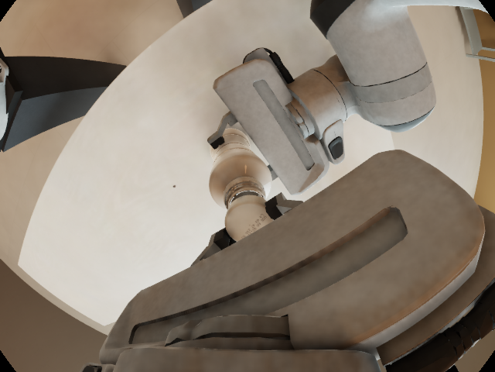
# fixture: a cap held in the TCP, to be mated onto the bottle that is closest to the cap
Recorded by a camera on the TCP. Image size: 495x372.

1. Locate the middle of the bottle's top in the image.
x=247, y=206
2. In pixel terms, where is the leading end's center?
x=250, y=217
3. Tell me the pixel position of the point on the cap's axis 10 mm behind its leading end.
x=249, y=223
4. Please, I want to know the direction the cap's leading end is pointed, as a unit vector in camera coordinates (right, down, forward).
[0.07, -0.29, 0.95]
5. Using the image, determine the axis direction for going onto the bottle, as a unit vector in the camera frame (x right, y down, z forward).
[-0.16, -0.46, 0.87]
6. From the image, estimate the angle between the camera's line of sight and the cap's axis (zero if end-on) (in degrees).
26°
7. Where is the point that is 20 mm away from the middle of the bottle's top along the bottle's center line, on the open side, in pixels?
x=251, y=219
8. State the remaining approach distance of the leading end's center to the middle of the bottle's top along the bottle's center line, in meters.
0.0172 m
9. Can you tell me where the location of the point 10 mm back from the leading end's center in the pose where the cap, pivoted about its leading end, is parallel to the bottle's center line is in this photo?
x=252, y=225
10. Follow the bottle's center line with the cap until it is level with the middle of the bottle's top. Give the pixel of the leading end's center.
x=246, y=205
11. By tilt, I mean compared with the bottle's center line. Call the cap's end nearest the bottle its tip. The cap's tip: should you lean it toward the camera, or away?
toward
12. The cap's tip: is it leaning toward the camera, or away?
away
